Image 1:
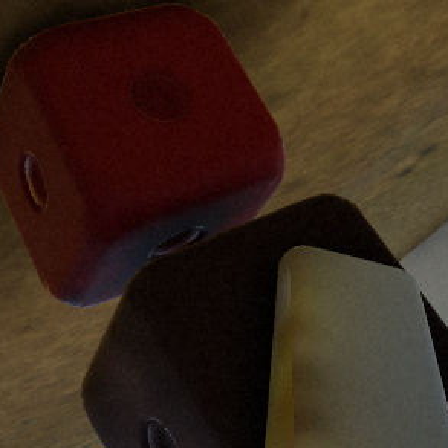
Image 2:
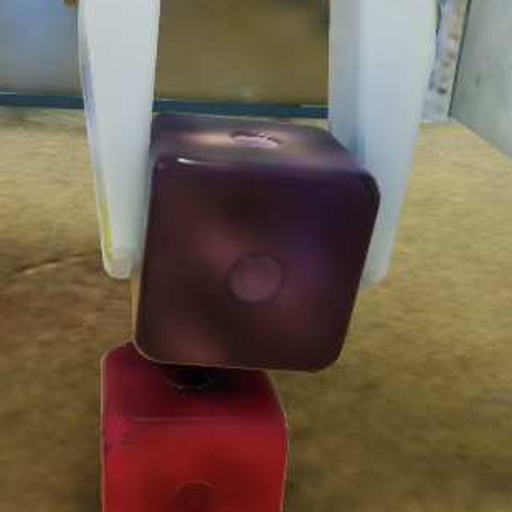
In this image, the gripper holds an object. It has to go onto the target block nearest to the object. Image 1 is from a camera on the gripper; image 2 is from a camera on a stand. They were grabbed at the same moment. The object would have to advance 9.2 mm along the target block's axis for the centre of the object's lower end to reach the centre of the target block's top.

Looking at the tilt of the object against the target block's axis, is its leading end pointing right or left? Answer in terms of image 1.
left
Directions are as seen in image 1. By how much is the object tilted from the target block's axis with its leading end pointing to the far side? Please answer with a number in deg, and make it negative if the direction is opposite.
+3
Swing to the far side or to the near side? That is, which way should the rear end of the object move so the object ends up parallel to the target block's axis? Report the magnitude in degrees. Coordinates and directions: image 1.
3° to the far side
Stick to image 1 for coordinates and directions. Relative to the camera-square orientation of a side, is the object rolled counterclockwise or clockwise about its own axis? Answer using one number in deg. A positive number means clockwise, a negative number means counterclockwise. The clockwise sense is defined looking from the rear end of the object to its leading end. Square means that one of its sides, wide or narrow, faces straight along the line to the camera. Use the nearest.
+31
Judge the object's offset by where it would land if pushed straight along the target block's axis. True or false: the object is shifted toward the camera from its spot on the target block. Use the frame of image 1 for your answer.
True
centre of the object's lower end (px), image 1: (202, 285)
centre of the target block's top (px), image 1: (177, 244)
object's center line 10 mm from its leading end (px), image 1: (241, 345)
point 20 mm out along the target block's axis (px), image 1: (240, 365)
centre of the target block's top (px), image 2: (188, 375)
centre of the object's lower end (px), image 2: (224, 324)
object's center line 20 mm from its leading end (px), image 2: (241, 225)
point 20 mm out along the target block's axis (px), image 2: (192, 277)
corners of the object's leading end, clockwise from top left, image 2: (132, 277), (294, 290), (337, 381), (134, 366)
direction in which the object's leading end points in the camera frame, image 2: [-0.11, 0.90, 0.43]
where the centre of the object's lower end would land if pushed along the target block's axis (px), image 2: (221, 366)
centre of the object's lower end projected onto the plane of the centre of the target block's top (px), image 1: (173, 229)
